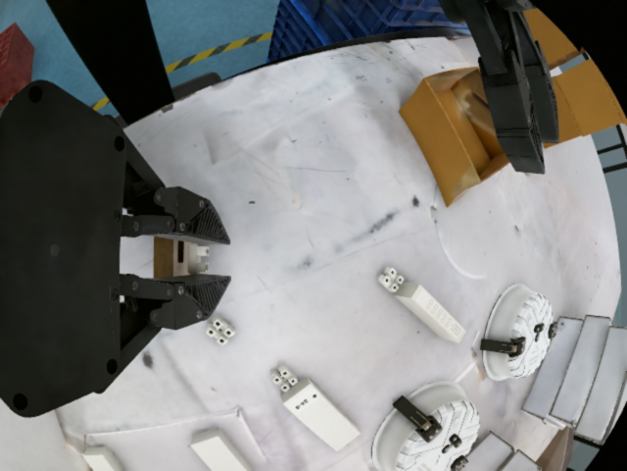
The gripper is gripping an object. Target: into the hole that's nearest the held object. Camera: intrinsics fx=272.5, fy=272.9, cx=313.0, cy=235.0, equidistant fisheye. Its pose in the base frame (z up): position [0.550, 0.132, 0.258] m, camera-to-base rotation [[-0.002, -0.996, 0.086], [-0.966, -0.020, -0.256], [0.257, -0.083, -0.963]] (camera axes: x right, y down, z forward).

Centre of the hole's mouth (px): [181, 245]
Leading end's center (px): [189, 258]
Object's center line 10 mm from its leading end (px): [202, 259]
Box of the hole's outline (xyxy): [177, 227, 184, 263]
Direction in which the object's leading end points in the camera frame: [-0.97, -0.03, -0.25]
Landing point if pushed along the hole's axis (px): [181, 258]
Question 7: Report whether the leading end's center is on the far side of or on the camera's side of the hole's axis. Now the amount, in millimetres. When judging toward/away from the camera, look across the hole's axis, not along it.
Can't tell exactly from this view: probably between 2.0 mm to the camera's side and 13.0 mm to the far side. A closer look or another angle would help.
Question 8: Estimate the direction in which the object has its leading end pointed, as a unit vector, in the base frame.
[0.01, 1.00, 0.00]
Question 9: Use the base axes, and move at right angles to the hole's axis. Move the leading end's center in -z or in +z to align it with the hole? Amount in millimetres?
Unclear from this view: probably between 8.0 mm -z and 6.0 mm +z. I'd look again from closer, or from another side.
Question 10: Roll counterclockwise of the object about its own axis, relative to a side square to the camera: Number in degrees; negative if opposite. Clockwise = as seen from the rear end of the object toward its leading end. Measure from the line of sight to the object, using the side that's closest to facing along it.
0
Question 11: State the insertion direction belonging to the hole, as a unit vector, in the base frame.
[0.00, 1.00, 0.00]
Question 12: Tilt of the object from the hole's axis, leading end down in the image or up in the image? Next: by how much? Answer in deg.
1° up
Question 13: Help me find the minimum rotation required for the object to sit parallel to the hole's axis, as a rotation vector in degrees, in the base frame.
[0, 0, 1]
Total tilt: 1°
